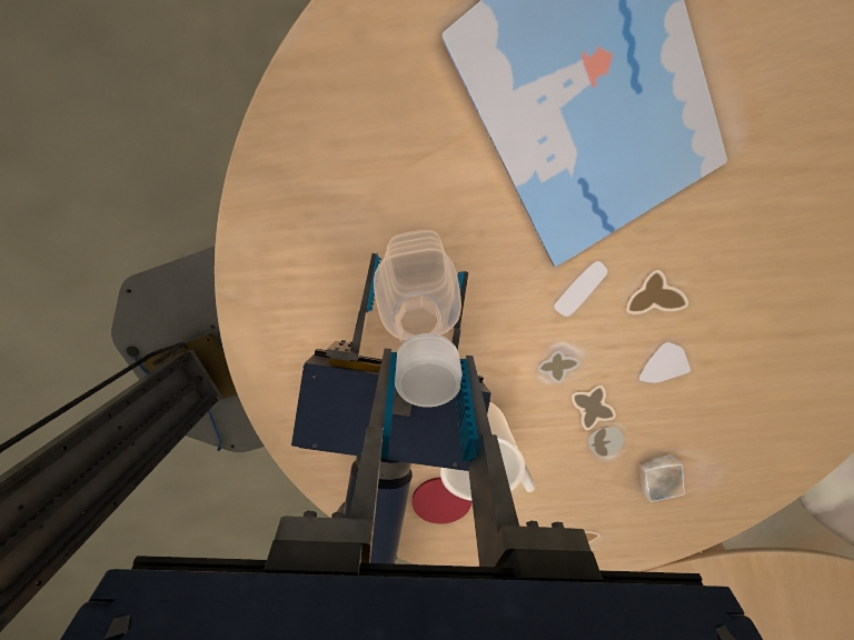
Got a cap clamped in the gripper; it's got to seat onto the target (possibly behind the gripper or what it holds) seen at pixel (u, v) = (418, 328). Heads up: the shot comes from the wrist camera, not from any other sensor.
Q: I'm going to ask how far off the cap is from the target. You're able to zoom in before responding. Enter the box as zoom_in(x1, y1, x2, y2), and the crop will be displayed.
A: zoom_in(390, 280, 510, 400)
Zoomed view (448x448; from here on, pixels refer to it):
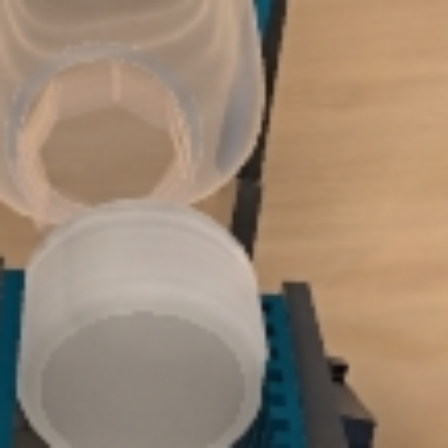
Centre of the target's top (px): (106, 181)
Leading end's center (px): (138, 285)
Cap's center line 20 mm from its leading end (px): (141, 382)
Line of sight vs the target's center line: 22°
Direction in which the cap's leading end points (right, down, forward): [-0.02, -0.53, 0.85]
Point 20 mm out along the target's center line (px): (107, 235)
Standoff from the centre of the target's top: 19.8 mm
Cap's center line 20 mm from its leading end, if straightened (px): (143, 357)
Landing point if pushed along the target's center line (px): (135, 227)
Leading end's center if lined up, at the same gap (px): (107, 235)

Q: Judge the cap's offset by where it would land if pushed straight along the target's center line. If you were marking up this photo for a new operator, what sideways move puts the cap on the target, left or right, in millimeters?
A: Left, 4.0 mm

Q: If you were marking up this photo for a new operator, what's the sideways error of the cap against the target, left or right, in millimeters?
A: Right, 4.0 mm

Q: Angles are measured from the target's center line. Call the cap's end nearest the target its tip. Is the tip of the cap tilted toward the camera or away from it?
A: toward

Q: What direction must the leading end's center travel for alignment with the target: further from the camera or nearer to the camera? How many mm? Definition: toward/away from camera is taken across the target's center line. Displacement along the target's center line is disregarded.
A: Nearer, 8.0 mm

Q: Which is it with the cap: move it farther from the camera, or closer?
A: Move it closer to the camera, 8.0 mm.

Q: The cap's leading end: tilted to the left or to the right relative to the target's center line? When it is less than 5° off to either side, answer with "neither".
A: neither
